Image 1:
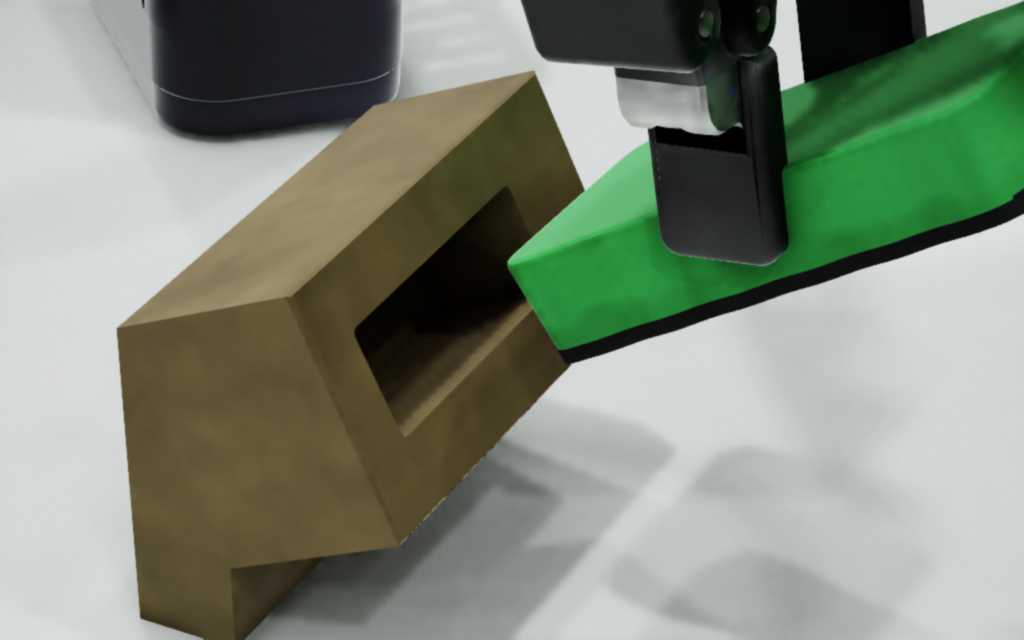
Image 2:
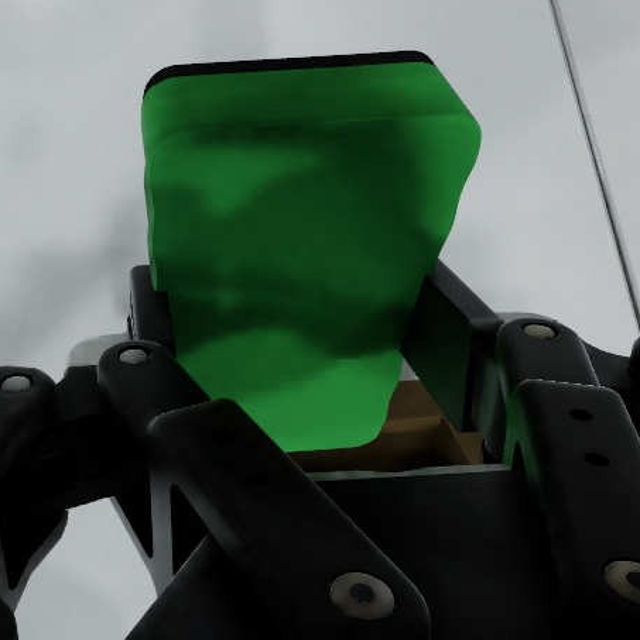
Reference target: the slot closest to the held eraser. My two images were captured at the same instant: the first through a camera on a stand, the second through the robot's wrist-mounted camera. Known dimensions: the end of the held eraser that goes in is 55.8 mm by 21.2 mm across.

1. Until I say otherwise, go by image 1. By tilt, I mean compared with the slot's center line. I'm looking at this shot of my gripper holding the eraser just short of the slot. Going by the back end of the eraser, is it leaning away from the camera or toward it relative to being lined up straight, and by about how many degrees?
Toward the camera, 3°

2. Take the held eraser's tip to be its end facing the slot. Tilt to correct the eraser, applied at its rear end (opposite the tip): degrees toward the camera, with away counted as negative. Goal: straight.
-3°

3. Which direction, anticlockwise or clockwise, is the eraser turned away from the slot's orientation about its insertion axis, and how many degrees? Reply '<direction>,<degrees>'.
clockwise,2

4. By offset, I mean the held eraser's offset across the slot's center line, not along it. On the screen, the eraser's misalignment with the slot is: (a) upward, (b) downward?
(a) upward

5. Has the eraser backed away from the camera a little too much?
Yes

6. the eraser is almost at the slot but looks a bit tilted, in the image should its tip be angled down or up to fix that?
its tip should be angled up.

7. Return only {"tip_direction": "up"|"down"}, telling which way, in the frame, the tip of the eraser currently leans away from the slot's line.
{"tip_direction": "down"}

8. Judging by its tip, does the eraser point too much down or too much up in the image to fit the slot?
down
